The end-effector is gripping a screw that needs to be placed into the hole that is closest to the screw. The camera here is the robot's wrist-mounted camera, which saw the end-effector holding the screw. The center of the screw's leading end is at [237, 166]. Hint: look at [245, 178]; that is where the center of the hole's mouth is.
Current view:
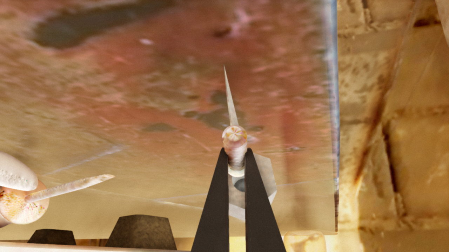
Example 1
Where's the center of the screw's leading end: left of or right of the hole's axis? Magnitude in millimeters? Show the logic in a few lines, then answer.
Leading end at [237, 166], hole at [245, 178]
Gap along the axis ≈ 2.3 mm
Pushed straight in, it lands at [237, 168]
Its miss has a component of 7.4 px left
Scale that way ≈ 3.78 px/mm
Offset = 7.4 / 3.78 = 2.0 mm
Answer: 2.0 mm left
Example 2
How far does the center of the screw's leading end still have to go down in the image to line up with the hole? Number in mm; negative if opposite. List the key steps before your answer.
Leading end at [237, 166], hole at [245, 178]
Gap along the axis ≈ 2.3 mm
Pushed straight in, it lands at [237, 168]
Its miss has a component of 10.2 px up in the image
Scale that way ≈ 3.68 px/mm
Offset = 10.2 / 3.68 = 2.8 mm
Answer: 2.8
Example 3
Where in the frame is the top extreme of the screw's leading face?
[237, 154]
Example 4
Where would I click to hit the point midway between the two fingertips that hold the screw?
[236, 145]
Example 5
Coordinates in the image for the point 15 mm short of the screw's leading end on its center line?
[235, 147]
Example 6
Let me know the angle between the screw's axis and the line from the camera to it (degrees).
16
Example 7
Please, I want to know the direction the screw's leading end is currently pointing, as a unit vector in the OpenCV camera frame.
[0.06, 0.38, 0.92]
